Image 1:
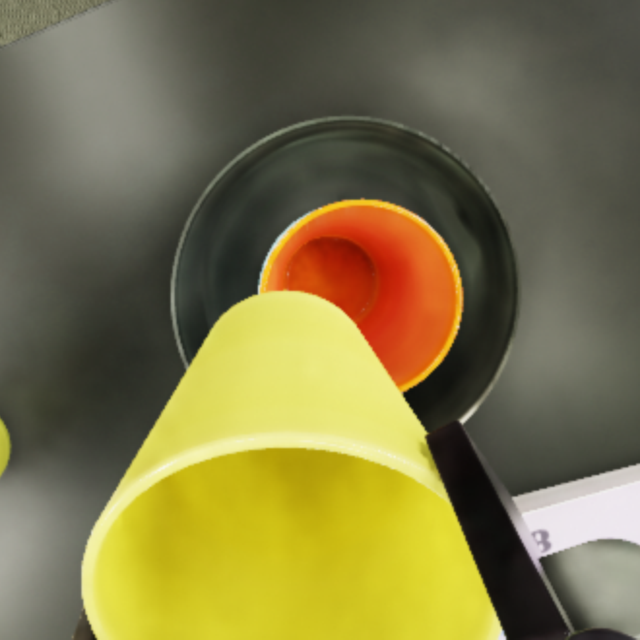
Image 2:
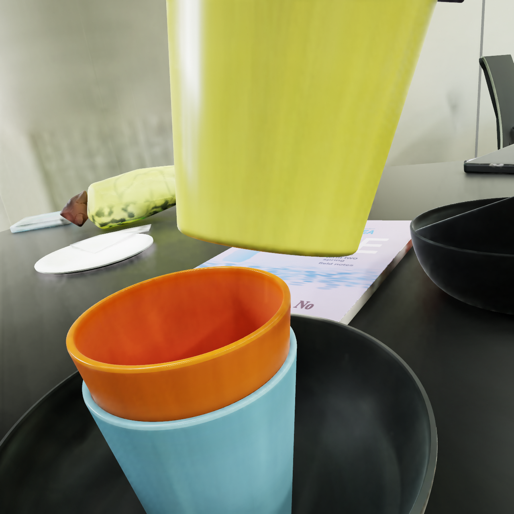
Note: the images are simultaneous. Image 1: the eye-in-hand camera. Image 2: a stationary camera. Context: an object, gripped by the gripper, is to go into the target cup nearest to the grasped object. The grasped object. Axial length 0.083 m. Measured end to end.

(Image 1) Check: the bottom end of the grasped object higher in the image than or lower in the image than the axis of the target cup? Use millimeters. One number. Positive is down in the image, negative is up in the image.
17.9
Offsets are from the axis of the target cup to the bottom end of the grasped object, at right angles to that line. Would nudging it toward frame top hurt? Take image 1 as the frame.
No
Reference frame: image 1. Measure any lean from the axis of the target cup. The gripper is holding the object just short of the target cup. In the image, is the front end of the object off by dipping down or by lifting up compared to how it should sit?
up
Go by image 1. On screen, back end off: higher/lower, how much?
Lower, 18°
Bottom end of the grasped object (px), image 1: [284, 362]
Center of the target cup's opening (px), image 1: [361, 301]
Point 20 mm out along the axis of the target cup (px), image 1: [373, 309]
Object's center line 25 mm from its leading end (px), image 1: [285, 409]
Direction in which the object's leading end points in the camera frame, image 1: [0.05, -0.34, 0.94]
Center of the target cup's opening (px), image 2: [181, 305]
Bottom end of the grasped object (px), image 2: [266, 241]
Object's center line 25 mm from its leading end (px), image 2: [277, 159]
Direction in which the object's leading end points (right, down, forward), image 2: [-0.13, 0.98, 0.15]
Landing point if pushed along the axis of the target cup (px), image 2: [276, 306]
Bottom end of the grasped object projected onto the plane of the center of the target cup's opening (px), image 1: [281, 348]
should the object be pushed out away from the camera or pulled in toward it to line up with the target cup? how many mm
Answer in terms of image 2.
pushed out away from the camera, 16.3 mm
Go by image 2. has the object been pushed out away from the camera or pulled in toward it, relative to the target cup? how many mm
pulled in toward the camera, 16.3 mm
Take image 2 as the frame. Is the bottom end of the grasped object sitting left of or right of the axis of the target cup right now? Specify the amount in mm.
Right, 31.4 mm
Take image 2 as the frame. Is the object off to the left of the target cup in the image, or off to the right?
It's off to the right.
